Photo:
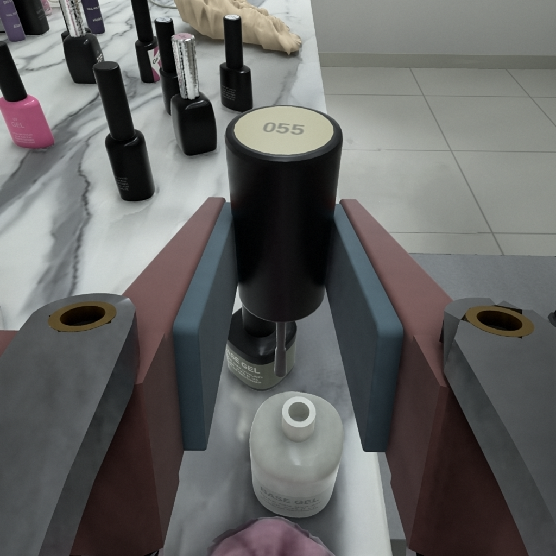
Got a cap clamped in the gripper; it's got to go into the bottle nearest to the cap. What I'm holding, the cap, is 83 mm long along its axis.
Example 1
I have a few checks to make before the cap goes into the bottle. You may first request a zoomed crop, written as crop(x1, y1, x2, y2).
crop(210, 280, 350, 420)
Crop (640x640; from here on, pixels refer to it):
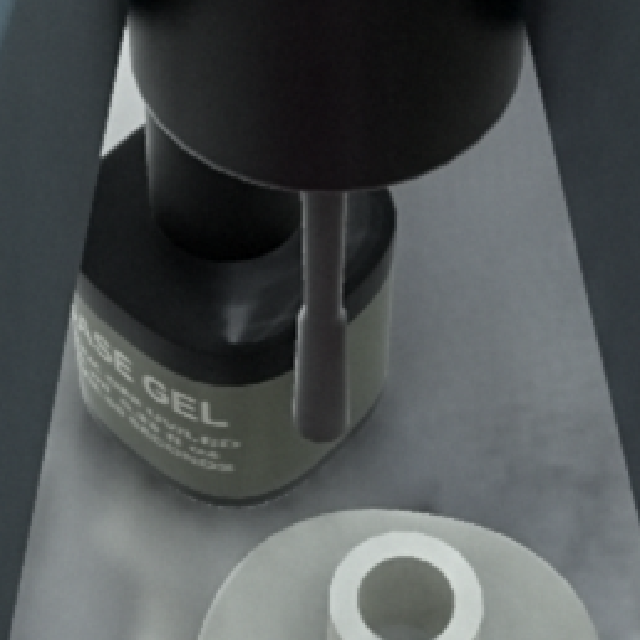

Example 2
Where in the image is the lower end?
[321, 418]

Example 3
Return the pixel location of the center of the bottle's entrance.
[406, 600]

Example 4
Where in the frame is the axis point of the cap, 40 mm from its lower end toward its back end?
[326, 23]

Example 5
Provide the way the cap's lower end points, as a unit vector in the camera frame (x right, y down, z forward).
[0.00, 0.70, 0.71]

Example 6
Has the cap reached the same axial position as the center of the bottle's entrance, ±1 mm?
no

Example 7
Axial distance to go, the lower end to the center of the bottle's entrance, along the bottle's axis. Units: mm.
14.4 mm

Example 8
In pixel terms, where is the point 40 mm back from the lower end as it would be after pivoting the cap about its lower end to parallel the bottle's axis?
[330, 22]

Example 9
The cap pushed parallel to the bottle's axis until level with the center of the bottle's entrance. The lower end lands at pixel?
[318, 525]

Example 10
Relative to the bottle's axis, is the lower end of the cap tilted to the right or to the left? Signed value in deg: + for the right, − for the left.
0.3

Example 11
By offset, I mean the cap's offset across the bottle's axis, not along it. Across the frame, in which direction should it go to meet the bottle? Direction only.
right

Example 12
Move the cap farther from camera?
No

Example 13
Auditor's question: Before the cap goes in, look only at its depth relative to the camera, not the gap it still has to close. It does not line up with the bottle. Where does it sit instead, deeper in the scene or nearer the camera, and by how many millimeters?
Deeper in the scene, 5.7 mm

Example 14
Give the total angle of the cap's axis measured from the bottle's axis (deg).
0.3°
